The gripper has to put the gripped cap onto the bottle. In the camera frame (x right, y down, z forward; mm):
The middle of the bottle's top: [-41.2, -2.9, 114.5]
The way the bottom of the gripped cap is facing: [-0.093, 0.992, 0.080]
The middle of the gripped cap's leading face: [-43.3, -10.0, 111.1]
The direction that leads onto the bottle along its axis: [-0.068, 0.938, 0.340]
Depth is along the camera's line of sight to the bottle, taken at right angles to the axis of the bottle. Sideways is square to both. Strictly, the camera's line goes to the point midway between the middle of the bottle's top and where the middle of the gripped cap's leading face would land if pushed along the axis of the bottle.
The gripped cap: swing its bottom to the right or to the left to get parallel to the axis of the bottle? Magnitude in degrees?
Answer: right, 6.7°

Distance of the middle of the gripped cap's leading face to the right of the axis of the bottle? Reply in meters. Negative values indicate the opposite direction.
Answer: -0.0027

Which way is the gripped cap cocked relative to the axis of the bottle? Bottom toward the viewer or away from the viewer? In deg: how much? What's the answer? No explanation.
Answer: toward, 13.8°
